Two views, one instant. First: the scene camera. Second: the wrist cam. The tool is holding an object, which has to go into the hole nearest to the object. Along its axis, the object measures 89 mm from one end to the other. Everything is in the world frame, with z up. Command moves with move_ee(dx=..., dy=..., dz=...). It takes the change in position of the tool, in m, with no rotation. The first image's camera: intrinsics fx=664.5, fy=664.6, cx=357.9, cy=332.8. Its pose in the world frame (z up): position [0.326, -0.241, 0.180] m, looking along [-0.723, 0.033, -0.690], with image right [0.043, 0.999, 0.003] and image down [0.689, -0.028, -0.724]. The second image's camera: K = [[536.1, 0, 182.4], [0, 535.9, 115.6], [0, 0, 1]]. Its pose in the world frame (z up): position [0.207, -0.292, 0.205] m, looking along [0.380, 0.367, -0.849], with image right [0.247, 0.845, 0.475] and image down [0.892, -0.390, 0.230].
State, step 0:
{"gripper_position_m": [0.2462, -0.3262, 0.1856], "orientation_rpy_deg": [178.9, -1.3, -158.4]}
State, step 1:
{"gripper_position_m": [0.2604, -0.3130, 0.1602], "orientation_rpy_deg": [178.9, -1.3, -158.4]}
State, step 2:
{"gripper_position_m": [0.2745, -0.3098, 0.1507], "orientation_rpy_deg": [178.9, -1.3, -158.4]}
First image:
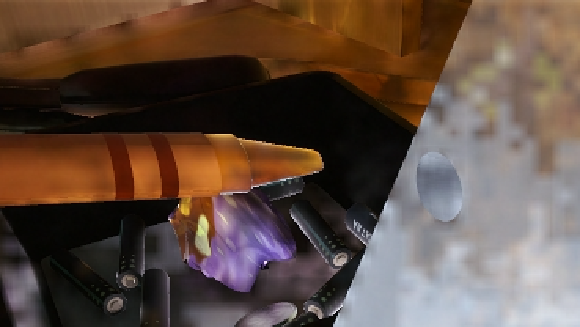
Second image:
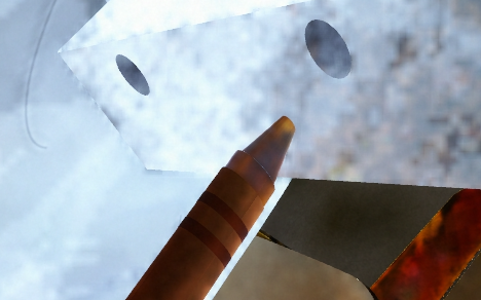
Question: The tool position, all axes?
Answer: [0.2745, -0.3098, 0.1507]
